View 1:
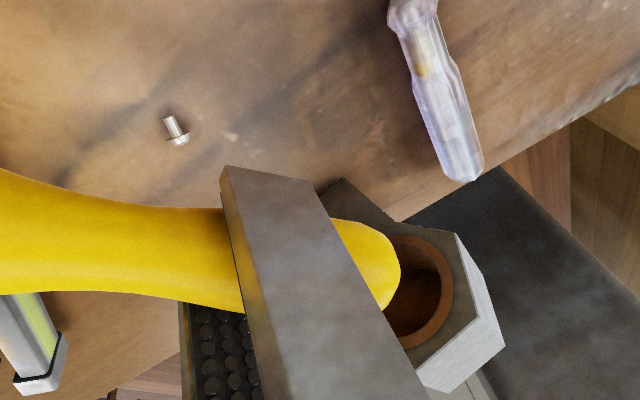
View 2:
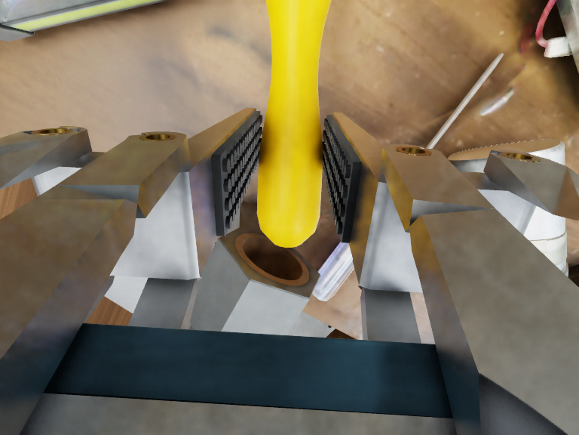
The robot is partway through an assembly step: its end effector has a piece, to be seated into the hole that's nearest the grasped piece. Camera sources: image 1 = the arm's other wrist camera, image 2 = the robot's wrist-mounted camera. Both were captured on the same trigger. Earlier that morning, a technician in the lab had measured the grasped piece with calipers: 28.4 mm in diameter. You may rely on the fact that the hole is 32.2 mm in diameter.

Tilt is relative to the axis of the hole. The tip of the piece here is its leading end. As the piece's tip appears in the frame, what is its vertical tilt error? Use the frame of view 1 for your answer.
Tip tilted up
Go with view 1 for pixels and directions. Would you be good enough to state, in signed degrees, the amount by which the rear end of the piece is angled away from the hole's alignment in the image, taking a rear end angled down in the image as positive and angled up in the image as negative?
+9°
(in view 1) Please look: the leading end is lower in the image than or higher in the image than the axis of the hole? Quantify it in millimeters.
1.0 mm higher
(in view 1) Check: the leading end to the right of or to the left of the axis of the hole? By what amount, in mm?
1.7 mm right
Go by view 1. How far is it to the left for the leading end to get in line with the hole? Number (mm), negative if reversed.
+1.7
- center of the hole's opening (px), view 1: (393, 287)
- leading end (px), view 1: (384, 272)
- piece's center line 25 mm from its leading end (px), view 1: (317, 266)
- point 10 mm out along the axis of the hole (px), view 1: (380, 277)
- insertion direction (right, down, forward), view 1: [0.55, 0.49, 0.67]
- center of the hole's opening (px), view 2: (273, 257)
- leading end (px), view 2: (287, 241)
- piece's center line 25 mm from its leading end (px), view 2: (289, 189)
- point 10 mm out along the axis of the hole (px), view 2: (283, 240)
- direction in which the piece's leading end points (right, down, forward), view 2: [-0.03, 0.93, 0.36]
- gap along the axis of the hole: 10.6 mm
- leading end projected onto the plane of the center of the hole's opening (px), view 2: (276, 258)
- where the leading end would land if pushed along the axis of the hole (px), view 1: (397, 283)
